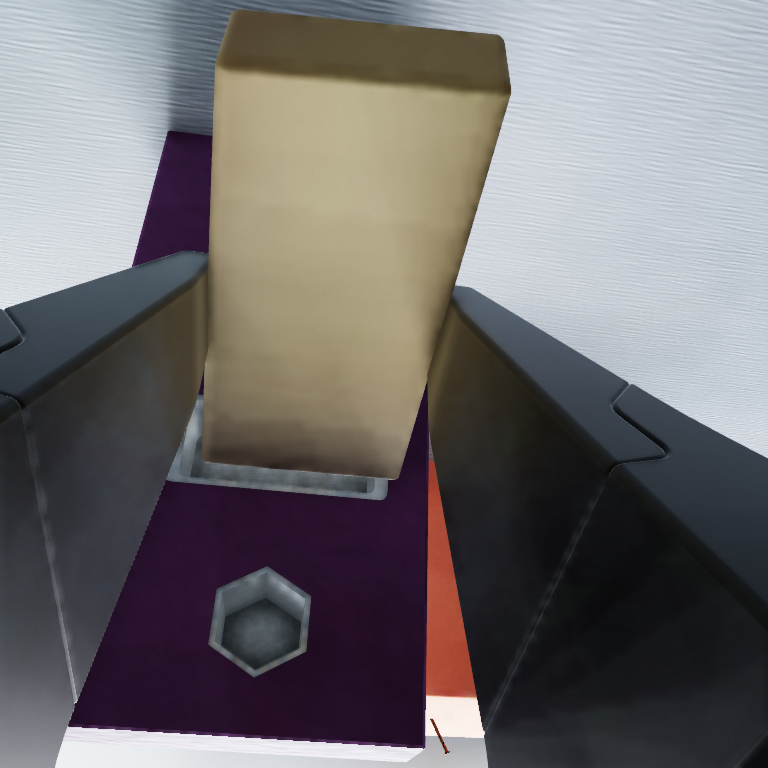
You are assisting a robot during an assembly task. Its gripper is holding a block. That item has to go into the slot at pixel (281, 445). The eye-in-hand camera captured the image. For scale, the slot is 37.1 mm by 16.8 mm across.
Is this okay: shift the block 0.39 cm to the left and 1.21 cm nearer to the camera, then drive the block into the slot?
No. That move goes the wrong way. Swing the block's tail end 8 degrees nearer to the camera, pivoting on its leading end. Shift the block 0.39 cm to the left and 1.21 cm further from the camera. Then slide it straight in.
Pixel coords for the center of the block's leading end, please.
[304, 445]
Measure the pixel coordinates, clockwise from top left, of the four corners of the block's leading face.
[212, 408], [399, 427], [398, 482], [200, 464]
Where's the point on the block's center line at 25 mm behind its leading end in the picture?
[312, 340]
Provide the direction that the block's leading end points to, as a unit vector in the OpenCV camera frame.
[-0.12, 0.63, 0.76]
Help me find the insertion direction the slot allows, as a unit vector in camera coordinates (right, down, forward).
[-0.13, 0.51, 0.85]
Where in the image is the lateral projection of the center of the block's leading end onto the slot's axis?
[285, 379]
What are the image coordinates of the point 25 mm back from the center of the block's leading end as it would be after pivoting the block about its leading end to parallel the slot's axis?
[312, 361]
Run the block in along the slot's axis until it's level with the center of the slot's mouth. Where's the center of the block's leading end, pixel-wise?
[297, 504]
